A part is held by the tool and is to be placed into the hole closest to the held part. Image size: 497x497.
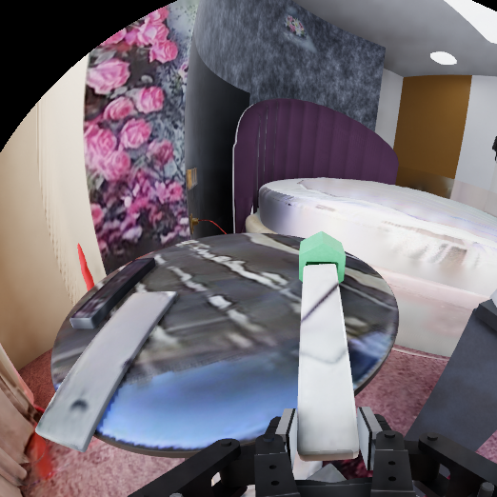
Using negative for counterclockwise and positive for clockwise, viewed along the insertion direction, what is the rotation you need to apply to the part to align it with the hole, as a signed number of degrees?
+6°
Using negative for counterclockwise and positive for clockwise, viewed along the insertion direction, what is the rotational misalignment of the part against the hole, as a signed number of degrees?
-6°
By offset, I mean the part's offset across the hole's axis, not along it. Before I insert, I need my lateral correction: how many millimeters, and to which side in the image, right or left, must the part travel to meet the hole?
2.4 mm, right
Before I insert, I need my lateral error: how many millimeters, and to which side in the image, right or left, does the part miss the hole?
2.4 mm, left
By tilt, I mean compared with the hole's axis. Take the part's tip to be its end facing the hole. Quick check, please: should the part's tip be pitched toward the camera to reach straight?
No
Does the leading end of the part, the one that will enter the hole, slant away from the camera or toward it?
toward
